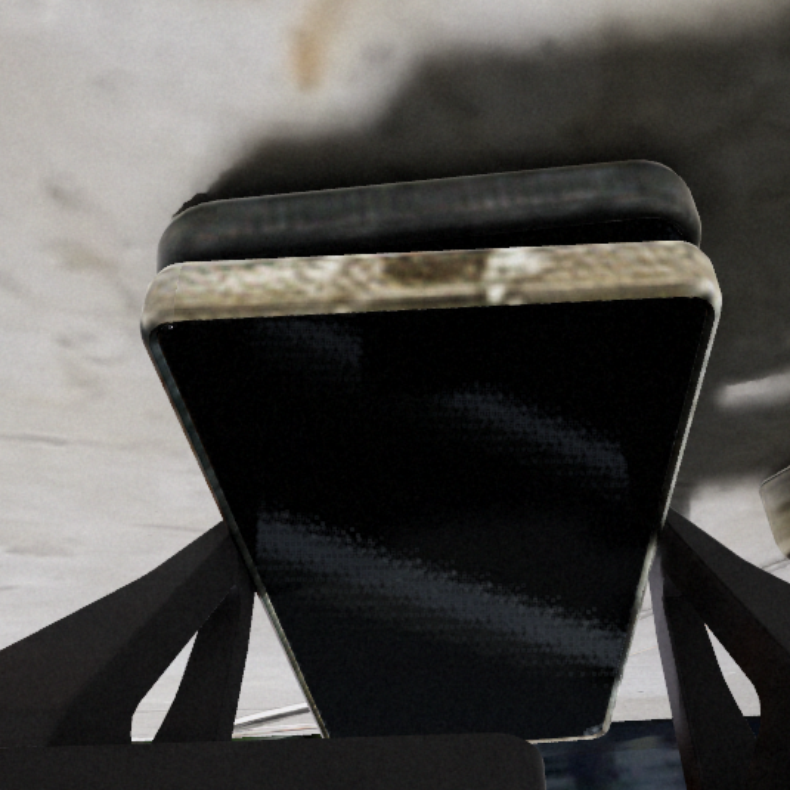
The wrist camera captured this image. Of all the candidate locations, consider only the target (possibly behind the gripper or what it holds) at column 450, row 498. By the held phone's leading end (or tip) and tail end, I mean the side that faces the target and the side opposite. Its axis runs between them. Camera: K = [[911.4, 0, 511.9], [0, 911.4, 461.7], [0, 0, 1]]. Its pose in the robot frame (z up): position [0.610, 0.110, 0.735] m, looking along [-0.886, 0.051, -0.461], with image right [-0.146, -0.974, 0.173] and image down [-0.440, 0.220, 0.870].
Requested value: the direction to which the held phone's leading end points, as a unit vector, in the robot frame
[-0.16, -0.07, -0.99]
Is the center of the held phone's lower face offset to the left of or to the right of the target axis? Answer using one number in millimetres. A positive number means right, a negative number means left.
-0.8
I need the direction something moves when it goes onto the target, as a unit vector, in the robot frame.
[0.00, 0.00, -1.00]
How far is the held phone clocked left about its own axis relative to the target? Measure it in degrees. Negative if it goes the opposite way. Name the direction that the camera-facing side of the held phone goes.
1
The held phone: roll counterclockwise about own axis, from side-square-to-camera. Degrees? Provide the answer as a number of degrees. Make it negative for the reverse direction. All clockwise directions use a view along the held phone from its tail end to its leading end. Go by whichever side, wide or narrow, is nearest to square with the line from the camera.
1
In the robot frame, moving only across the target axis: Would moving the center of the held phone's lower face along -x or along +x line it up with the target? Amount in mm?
-x, 4.8 mm
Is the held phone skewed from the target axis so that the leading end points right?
Yes
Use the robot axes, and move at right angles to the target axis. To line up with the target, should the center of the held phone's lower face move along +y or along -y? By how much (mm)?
-y, 0.1 mm
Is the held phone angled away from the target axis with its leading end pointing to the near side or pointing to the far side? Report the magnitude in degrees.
Far side, 8°
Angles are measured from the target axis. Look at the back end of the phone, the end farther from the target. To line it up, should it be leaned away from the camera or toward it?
Away
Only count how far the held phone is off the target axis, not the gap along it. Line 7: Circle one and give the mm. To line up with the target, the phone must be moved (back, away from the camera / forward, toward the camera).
Back, away from the camera, 4.8 mm
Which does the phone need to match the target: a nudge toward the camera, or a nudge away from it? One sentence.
It needs a nudge away from the camera.
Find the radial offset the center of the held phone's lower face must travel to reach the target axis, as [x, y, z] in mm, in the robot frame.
[-4.8, -0.1, 0.0]
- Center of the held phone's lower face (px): (456, 560)
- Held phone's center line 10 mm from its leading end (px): (458, 603)
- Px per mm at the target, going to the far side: 2.0
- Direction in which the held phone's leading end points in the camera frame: [-0.08, -0.80, 0.59]
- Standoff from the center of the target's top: 16.6 mm
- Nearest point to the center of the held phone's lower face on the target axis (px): (461, 568)
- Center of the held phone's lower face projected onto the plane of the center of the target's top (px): (445, 489)
